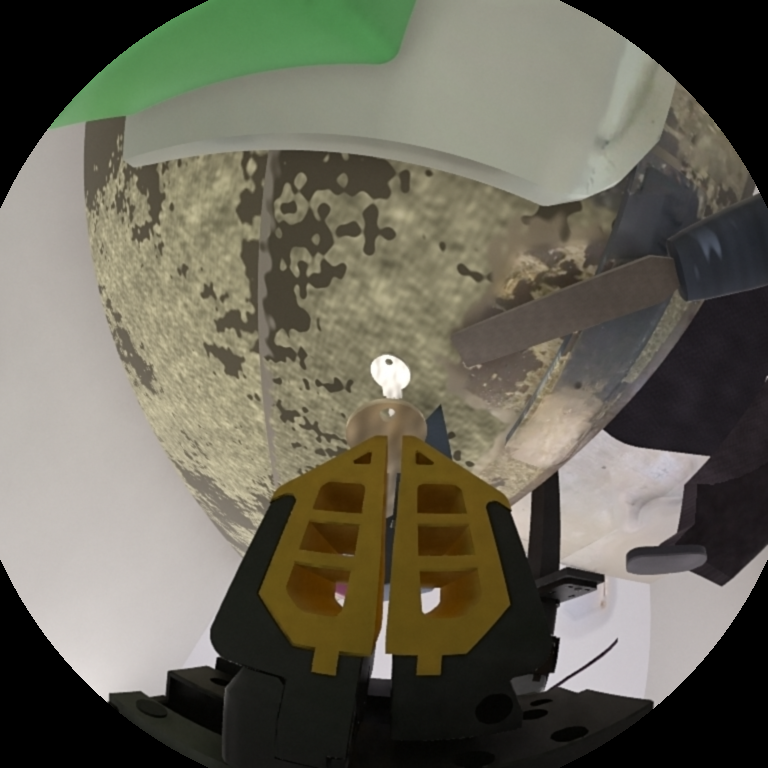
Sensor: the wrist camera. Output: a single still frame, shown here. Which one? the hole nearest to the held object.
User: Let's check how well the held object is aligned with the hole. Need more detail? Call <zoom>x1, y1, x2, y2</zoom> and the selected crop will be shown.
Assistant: <zoom>330, 470, 430, 570</zoom>
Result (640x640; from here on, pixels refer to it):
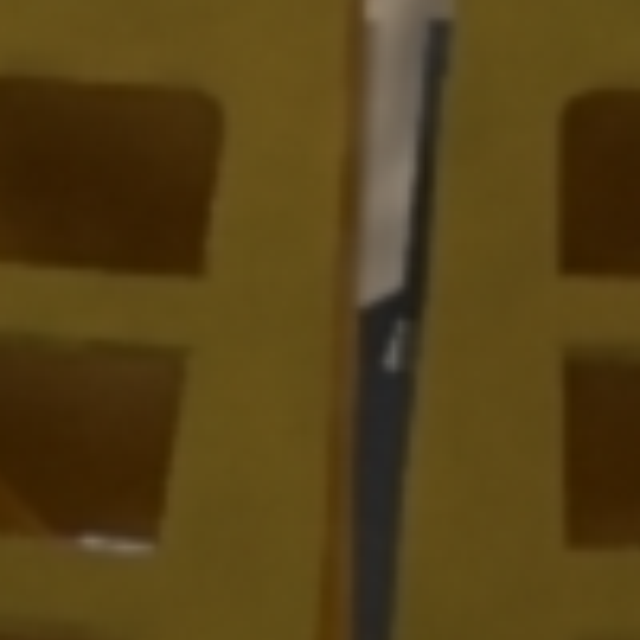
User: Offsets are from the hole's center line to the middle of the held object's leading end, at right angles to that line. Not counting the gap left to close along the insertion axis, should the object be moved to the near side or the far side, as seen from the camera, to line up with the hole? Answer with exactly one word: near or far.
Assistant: near
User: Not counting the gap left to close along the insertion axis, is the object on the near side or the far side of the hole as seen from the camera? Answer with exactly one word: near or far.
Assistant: far
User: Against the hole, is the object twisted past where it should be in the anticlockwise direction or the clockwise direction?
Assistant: anticlockwise
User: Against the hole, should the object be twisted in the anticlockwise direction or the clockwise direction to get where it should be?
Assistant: clockwise
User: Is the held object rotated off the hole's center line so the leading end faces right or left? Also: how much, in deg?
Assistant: Hard to tell from this view: somewhere between 15° left and 15° right. I'd look again from closer, or from another side.
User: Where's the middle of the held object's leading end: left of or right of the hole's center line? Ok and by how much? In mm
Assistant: 9 mm left
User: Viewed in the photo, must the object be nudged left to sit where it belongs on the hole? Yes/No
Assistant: No
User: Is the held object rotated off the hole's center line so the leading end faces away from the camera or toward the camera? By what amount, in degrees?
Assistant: Unclear from this view: somewhere between 25° toward and 5° away. I'd look again from closer, or from another side.
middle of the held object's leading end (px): (341, 298)
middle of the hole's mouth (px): (467, 362)
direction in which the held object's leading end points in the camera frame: [-0.02, 0.84, 0.54]
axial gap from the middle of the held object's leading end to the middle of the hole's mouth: 2 mm
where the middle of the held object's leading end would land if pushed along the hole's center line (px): (340, 312)
